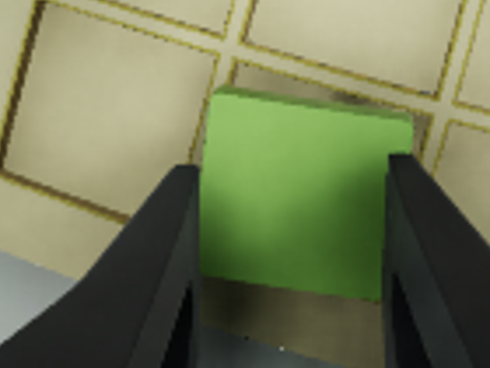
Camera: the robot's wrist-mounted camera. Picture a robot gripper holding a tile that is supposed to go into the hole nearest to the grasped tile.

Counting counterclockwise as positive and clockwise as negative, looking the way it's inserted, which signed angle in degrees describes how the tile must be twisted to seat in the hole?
-6.8°

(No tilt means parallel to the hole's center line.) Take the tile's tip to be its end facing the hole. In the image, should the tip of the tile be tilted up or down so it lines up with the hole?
down

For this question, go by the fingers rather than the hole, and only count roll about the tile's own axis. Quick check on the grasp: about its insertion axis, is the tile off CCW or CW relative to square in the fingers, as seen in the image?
CW

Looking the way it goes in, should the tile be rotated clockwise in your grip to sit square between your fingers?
No

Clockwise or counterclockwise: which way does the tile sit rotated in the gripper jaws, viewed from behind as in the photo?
Clockwise
